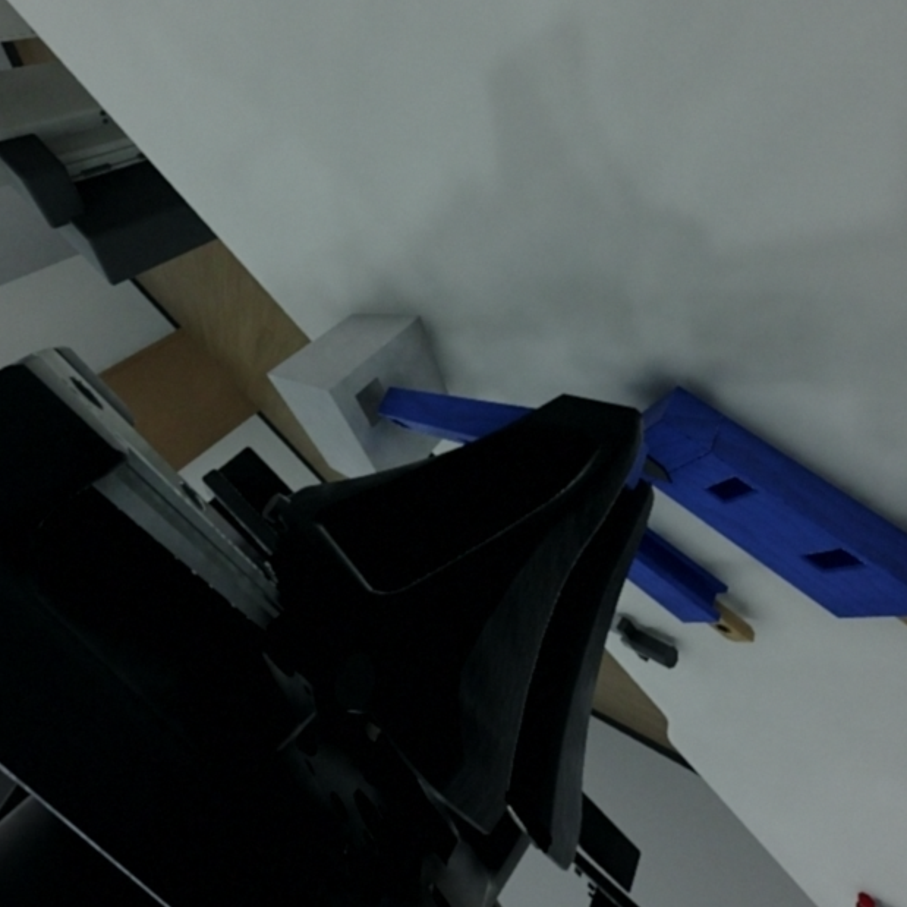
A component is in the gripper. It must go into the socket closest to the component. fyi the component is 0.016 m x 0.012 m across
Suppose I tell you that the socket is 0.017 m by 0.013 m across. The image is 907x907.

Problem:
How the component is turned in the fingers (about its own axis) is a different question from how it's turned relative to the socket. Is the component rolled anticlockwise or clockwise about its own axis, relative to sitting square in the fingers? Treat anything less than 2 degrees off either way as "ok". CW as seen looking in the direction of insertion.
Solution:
anticlockwise

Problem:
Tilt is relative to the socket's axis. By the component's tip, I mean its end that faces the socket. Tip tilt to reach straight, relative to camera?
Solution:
6° toward the camera.

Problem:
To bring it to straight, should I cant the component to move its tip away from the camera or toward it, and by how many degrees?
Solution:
Tip toward the camera, 6°

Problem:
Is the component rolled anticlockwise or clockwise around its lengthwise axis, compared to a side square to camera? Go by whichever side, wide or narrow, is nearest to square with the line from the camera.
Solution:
clockwise

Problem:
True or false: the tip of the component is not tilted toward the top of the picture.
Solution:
True

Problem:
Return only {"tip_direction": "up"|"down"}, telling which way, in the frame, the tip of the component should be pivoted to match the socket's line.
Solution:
{"tip_direction": "up"}

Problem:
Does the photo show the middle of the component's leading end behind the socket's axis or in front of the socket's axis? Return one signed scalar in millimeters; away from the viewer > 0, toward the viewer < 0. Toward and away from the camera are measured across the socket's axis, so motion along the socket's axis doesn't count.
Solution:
8.7

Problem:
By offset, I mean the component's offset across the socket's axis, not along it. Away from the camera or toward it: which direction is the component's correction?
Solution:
Toward the camera.

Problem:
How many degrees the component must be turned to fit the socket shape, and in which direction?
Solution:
26° clockwise

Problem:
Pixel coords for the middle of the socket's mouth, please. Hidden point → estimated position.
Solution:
[374, 402]

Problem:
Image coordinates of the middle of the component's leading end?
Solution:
[396, 407]

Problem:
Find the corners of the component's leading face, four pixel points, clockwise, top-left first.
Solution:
[388, 386], [414, 403], [403, 428], [376, 412]

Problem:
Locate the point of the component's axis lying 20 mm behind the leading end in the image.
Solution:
[428, 414]

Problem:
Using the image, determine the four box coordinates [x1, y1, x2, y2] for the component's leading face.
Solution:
[376, 386, 414, 428]

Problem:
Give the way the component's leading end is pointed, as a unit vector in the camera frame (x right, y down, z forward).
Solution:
[-0.65, -0.14, 0.75]

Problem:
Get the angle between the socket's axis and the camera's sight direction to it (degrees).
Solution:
41

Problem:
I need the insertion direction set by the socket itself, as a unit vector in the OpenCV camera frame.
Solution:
[-0.72, -0.19, 0.67]

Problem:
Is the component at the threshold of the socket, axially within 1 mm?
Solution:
no

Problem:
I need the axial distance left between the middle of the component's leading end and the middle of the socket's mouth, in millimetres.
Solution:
3.8

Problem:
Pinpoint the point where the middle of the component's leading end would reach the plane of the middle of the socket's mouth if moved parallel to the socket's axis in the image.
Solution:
[390, 406]

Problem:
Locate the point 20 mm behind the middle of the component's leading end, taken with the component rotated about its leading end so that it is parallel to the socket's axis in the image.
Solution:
[431, 417]

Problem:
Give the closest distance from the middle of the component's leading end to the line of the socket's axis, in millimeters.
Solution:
8.7

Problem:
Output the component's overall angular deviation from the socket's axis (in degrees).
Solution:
7
